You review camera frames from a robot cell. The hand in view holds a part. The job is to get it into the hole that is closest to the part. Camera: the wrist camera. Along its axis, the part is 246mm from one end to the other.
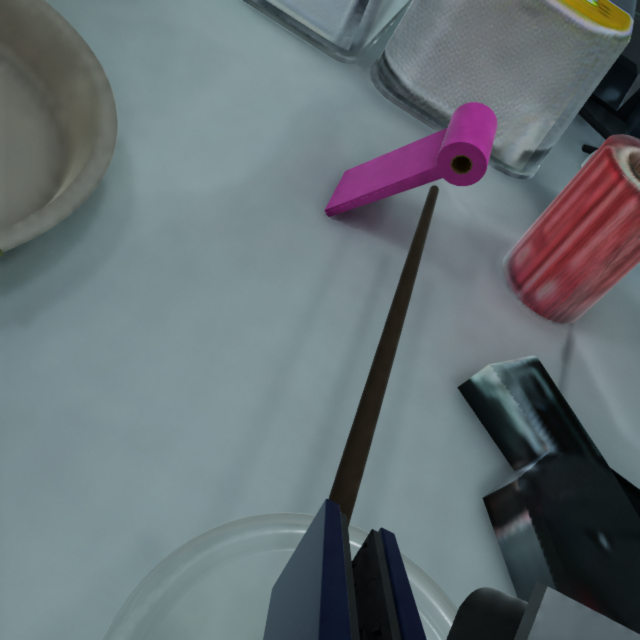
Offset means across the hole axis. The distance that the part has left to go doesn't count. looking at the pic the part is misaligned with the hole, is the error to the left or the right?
to the left
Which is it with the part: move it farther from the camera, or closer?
Move it closer to the camera, 7.6 mm.
